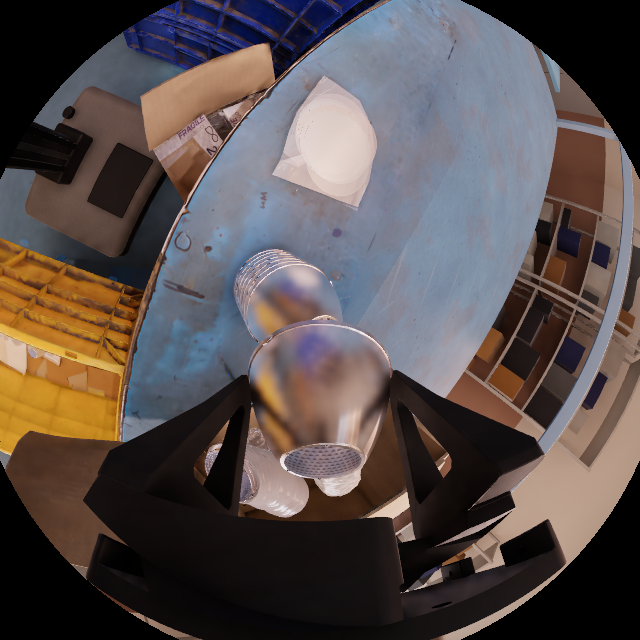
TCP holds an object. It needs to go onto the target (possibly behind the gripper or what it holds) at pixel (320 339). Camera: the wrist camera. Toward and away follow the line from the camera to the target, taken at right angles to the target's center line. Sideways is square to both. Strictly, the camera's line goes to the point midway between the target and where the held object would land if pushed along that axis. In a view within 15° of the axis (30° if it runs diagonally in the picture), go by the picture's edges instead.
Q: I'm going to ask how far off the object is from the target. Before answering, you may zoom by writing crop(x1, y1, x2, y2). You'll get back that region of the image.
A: crop(130, 250, 420, 540)
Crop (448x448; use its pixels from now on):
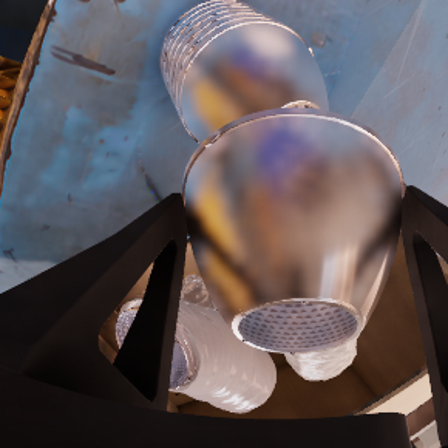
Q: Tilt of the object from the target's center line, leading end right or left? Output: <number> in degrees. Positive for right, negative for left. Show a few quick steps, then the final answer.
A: Leading end at (293, 202)
30 mm back along its center line: (296, 281)
If it were straight, that would be at (345, 269)
The difference has a component of 43.4 px left
At about 3.7 px/mm, that's 43.4 / 3.7 = 11.7 mm
Its tail end leans asin(11.7 / 30) = 23° that way, so its leading end points right
=> 23
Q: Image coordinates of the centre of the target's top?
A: (293, 138)
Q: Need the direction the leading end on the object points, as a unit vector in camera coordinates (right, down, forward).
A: [-0.02, -0.51, 0.86]
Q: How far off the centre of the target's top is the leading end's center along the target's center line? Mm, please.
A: 28.4 mm
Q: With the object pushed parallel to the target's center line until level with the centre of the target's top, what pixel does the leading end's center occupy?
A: (258, 155)
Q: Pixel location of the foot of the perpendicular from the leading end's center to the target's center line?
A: (333, 181)
